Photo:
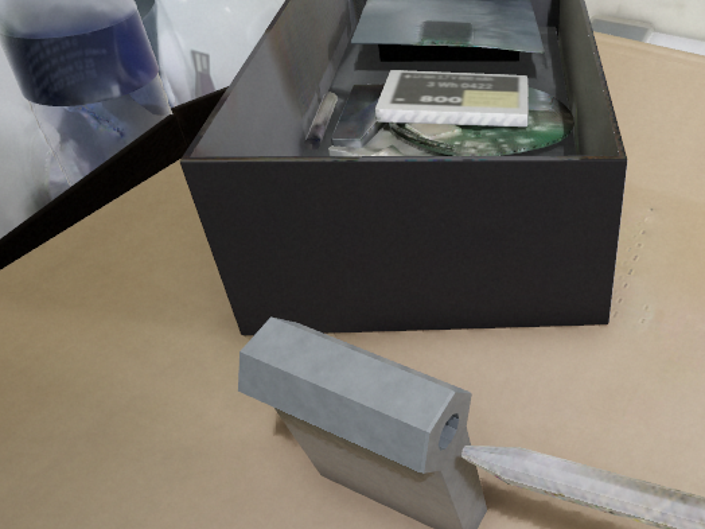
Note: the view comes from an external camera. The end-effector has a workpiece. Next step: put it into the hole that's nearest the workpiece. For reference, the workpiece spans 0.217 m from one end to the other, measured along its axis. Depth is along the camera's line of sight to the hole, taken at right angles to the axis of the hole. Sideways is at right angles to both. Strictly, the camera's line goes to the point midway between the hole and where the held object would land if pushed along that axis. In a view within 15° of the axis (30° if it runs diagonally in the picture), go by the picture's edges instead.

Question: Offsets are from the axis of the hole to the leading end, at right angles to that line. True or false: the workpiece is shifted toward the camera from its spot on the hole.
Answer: True

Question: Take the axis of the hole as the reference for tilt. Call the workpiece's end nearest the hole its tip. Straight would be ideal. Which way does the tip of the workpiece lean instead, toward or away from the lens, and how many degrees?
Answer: Away from the lens, 7°

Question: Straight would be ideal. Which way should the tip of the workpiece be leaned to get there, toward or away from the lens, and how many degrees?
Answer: Toward the lens, 7°

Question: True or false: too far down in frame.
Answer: True

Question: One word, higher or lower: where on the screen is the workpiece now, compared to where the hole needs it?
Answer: lower

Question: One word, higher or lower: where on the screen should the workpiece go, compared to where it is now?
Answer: higher

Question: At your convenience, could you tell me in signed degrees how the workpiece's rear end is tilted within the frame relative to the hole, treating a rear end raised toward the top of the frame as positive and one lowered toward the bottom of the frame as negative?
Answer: +7°

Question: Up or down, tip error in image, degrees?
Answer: Down 7°

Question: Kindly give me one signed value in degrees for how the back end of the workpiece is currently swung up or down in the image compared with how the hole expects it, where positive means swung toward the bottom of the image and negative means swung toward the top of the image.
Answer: -7°
